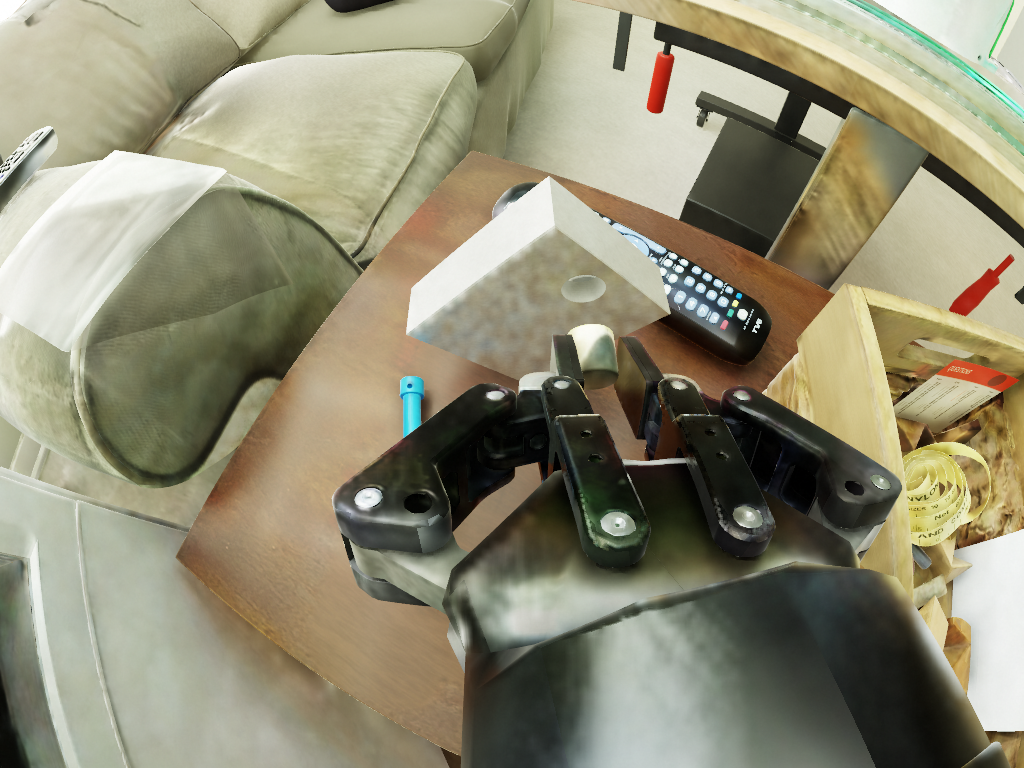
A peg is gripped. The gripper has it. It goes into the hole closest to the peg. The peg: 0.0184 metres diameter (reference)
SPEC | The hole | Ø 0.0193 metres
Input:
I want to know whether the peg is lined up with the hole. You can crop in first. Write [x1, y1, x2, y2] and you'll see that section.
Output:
[460, 170, 690, 400]
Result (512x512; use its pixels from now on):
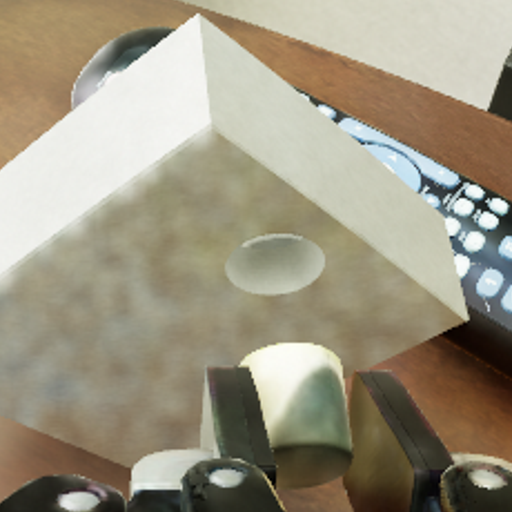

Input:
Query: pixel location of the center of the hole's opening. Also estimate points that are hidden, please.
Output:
(275, 265)

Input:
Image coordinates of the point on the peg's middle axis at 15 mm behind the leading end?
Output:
(296, 444)

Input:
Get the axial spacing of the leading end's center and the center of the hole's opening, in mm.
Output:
27.3 mm

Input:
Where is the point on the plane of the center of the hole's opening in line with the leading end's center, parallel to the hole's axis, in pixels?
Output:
(272, 244)

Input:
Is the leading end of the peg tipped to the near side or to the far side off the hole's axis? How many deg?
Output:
near side, 1 degree

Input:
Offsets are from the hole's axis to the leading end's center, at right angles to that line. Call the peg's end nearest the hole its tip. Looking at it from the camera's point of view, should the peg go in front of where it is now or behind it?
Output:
behind

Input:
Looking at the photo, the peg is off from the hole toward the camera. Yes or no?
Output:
Yes

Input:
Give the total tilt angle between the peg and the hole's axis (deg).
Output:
1 degree
